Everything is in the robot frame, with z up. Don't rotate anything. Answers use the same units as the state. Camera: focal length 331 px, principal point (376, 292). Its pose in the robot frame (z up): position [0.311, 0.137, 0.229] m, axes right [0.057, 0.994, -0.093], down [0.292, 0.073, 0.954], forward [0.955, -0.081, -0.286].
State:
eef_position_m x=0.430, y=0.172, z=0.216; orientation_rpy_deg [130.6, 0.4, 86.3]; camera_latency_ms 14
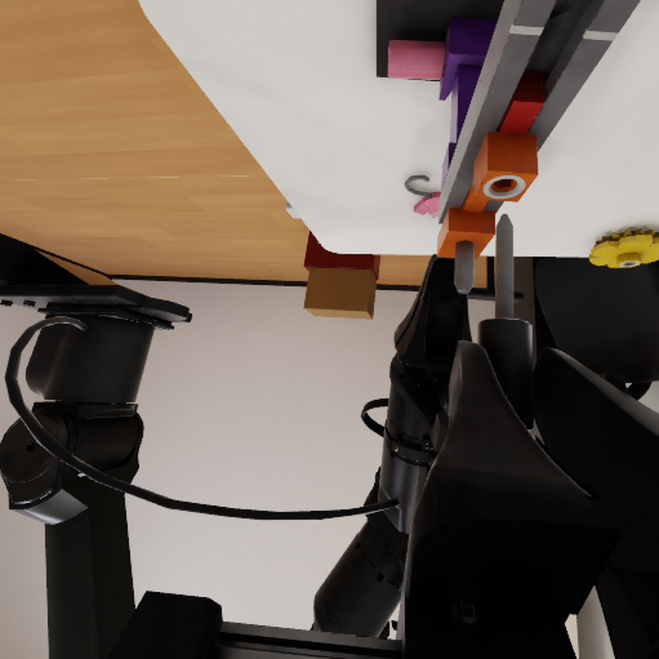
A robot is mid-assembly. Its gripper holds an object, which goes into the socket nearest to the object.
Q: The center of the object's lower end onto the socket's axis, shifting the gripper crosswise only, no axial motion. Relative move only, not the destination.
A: x=0.000, y=0.000, z=0.000
